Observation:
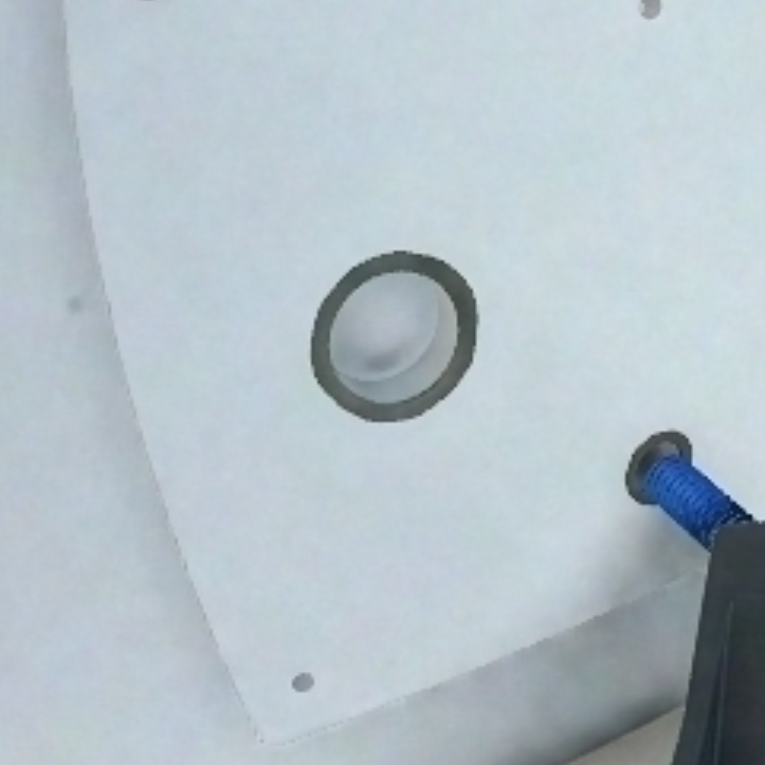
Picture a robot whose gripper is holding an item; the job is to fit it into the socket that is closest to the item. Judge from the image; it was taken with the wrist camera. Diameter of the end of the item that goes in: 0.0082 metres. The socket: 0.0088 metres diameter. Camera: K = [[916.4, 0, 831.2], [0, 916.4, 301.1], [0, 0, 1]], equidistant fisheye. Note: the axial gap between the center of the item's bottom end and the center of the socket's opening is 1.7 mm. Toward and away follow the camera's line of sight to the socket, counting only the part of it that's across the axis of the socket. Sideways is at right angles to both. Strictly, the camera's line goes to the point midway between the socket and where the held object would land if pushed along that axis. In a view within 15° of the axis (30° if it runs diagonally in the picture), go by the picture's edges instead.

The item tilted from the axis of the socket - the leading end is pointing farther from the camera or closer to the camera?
closer
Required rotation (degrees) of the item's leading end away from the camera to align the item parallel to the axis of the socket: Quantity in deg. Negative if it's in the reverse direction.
+10
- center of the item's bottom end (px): [664, 475]
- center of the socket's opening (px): [659, 468]
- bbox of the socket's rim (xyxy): [635, 442, 682, 493]
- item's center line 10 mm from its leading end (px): [706, 512]
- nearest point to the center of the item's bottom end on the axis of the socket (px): [665, 473]
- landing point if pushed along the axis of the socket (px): [658, 470]
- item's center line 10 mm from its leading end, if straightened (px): [702, 505]
